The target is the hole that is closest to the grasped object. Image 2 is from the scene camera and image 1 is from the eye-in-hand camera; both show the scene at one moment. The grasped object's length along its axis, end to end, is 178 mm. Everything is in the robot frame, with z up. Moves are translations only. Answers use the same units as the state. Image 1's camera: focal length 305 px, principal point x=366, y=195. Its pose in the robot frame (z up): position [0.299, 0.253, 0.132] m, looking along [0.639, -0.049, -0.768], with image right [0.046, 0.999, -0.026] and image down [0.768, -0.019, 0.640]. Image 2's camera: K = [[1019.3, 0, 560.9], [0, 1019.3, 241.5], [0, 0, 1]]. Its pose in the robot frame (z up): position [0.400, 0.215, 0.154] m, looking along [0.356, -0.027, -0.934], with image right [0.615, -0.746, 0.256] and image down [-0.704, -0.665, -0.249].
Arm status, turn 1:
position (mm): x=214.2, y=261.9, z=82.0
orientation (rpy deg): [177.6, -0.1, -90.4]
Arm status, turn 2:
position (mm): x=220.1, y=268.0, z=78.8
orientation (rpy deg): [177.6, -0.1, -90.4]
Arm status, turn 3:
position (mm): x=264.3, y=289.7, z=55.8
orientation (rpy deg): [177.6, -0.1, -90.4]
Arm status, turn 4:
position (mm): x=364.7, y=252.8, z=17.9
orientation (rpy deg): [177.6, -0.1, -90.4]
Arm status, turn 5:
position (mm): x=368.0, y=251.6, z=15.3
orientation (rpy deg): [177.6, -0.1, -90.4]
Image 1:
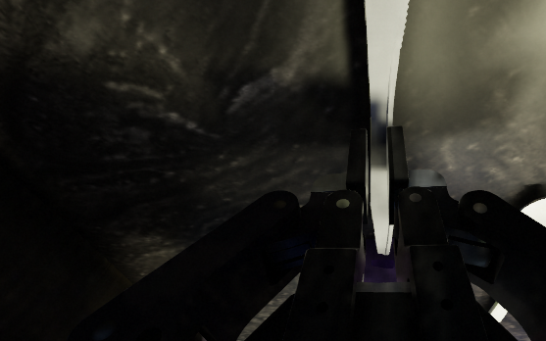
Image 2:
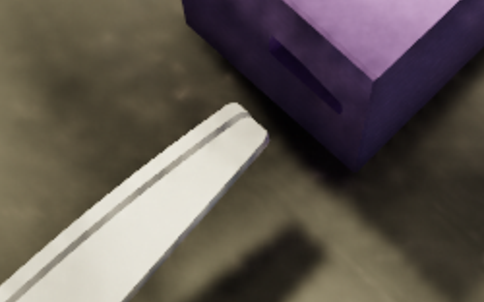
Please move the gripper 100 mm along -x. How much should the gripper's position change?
x=-100.0, y=0.0, z=0.0

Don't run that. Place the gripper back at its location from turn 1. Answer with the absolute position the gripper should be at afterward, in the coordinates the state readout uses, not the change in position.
x=214.2, y=261.9, z=82.0
